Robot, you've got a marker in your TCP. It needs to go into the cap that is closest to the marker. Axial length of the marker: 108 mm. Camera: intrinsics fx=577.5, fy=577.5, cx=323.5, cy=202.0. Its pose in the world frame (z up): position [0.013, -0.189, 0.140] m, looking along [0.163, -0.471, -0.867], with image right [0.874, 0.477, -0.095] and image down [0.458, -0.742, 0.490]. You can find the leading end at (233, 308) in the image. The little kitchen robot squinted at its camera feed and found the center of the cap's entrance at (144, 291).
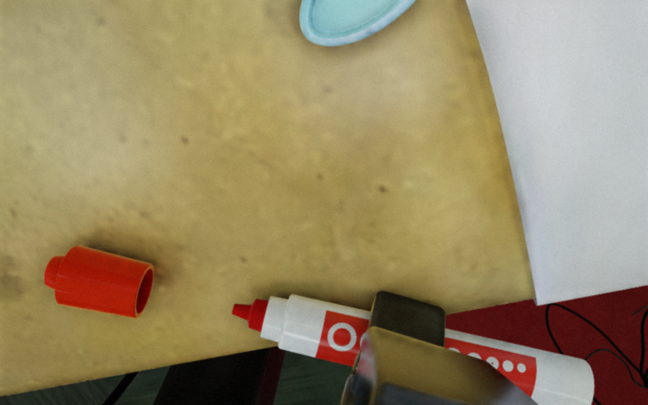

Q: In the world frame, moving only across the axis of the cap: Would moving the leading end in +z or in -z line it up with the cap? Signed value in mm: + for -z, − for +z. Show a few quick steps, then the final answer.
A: Move down in the image ≈ 0.4 mm, along [0.22, -0.71, 0.67]
Move away from the camera ≈ -2.1 mm, along [0.20, -0.64, -0.74]
z: 0.4 × 0.67 + -2.1 × -0.74 = 1.8 mm
So: -1.8
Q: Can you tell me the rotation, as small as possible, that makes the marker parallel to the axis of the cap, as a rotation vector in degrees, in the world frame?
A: [0, 1, 1]
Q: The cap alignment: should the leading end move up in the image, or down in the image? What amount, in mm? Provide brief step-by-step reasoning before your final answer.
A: Leading end at (233, 308), cap at (144, 291)
Gap along the axis ≈ 26.7 mm
Pushed straight in, it lands at (146, 290)
Its miss has a component of 1.3 px up in the image
Scale that way ≈ 3.41 px/mm
Offset = 1.3 / 3.41 = 0.4 mm
So: Down, 0.4 mm
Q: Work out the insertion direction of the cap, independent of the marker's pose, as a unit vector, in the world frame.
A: [-0.95, -0.30, 0.00]
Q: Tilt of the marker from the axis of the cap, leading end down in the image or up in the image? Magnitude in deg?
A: Up, 1°
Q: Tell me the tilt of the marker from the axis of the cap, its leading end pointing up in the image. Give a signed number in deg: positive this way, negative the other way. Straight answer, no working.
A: 1
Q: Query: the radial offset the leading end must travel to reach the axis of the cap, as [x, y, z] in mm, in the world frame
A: [-0.3, 1.1, 1.8]
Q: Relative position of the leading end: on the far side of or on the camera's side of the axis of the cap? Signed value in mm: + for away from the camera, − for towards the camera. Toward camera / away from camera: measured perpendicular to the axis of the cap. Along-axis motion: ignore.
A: 2.1
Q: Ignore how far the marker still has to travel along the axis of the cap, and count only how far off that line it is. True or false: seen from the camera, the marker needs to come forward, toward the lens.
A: True
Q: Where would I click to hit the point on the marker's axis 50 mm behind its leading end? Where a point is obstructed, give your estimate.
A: (394, 346)
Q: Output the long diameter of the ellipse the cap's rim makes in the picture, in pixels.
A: 46 px
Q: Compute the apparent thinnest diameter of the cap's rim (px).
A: 11 px
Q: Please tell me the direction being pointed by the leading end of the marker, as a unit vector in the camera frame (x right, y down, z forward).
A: [-0.97, -0.23, -0.01]
